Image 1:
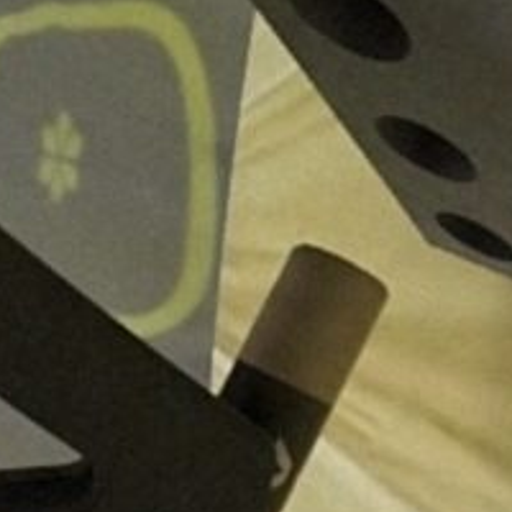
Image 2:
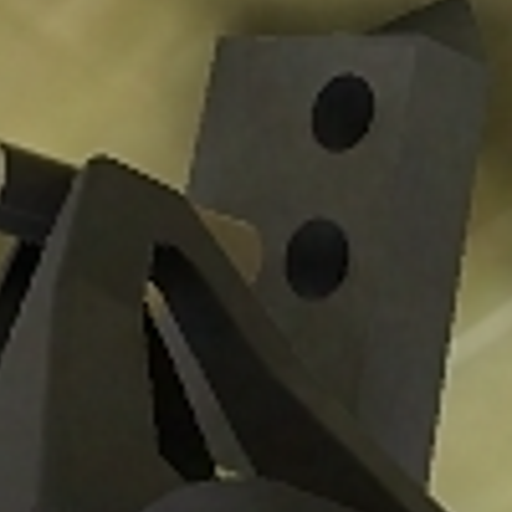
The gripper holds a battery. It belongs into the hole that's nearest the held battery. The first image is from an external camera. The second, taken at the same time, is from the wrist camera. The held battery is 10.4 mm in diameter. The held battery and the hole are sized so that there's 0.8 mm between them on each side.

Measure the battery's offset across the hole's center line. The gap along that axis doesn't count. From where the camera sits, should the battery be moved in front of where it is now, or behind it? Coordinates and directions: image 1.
behind
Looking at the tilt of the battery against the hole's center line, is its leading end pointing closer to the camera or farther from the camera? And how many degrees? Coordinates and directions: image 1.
0 deg
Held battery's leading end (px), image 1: [344, 267]
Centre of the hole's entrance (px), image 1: [425, 150]
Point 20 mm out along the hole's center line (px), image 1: [327, 318]
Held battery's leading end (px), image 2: [237, 260]
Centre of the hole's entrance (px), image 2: [316, 258]
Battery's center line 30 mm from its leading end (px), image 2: [68, 207]
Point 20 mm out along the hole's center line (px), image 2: [221, 231]
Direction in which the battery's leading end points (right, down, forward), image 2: [0.72, 0.34, 0.61]
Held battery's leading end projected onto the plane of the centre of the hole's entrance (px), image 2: [308, 280]
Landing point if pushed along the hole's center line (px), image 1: [421, 135]
